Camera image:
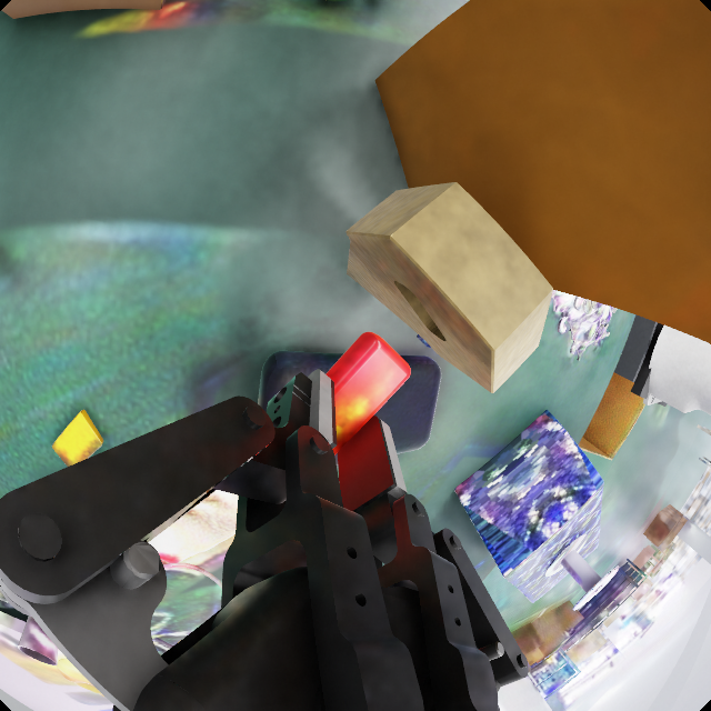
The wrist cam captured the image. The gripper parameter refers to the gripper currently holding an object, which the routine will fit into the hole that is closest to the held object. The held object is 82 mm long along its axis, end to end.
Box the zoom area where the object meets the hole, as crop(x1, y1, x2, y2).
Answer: crop(330, 220, 540, 430)
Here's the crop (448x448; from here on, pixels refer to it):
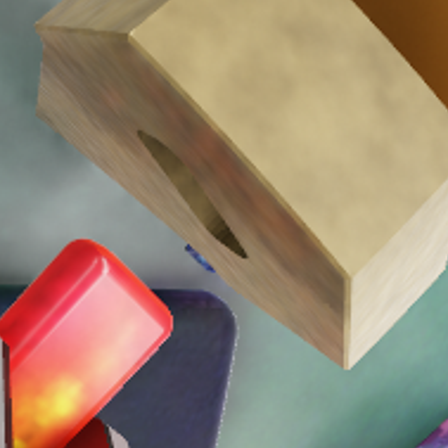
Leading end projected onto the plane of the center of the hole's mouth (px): [207, 208]
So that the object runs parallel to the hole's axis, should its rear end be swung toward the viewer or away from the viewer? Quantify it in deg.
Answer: Toward, 3 degrees
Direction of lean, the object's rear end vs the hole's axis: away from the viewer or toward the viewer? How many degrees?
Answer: Away, 3 degrees
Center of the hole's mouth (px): [193, 195]
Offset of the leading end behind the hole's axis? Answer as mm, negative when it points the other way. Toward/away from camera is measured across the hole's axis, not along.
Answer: -1.9
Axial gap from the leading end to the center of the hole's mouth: 17.6 mm
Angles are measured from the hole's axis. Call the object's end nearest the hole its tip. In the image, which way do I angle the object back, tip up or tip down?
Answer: Tip down
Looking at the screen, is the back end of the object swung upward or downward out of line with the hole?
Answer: downward
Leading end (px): [134, 275]
